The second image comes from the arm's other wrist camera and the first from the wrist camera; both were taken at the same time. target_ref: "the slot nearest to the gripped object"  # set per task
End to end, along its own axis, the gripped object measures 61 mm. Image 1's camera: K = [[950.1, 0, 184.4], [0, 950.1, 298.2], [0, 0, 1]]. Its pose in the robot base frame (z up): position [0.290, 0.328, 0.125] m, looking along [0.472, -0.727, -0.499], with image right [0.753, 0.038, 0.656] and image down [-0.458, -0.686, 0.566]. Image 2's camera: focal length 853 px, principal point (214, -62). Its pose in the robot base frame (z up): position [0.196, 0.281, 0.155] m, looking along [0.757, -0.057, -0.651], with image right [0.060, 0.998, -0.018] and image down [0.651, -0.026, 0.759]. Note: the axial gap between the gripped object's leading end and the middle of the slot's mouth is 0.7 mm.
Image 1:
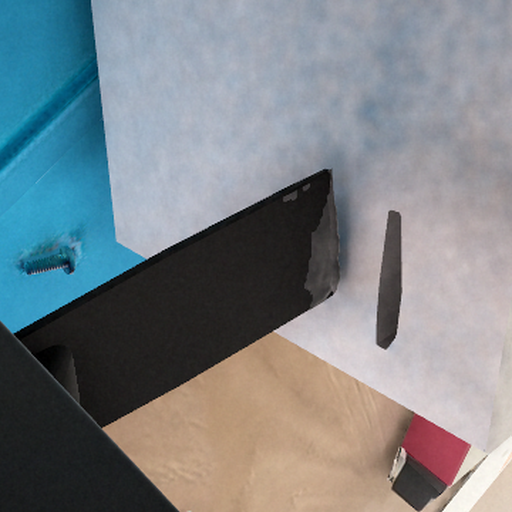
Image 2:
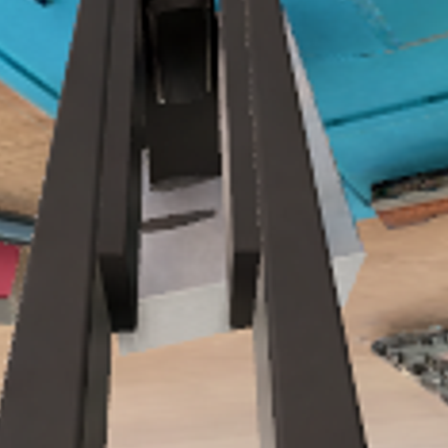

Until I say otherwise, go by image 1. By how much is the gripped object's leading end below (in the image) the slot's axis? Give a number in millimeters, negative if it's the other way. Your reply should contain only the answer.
-7
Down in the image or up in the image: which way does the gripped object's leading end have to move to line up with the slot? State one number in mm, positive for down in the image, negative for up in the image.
7
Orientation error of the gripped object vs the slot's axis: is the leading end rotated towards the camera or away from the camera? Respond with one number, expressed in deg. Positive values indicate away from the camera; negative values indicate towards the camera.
-1
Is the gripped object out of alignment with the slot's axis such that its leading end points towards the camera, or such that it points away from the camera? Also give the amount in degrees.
towards, 1°
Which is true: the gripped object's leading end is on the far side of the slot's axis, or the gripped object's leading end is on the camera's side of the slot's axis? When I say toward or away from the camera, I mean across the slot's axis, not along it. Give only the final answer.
far side
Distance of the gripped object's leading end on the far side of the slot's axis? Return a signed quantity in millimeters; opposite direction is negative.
2
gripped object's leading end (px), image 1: (339, 232)
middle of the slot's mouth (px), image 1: (390, 284)
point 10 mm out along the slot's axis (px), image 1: (320, 327)
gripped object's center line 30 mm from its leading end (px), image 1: (90, 370)
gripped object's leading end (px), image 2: (188, 185)
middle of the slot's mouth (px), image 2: (175, 221)
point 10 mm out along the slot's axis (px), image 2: (174, 198)
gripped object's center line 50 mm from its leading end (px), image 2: (181, 33)
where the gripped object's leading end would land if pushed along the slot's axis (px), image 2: (188, 187)
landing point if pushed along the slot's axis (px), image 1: (343, 229)
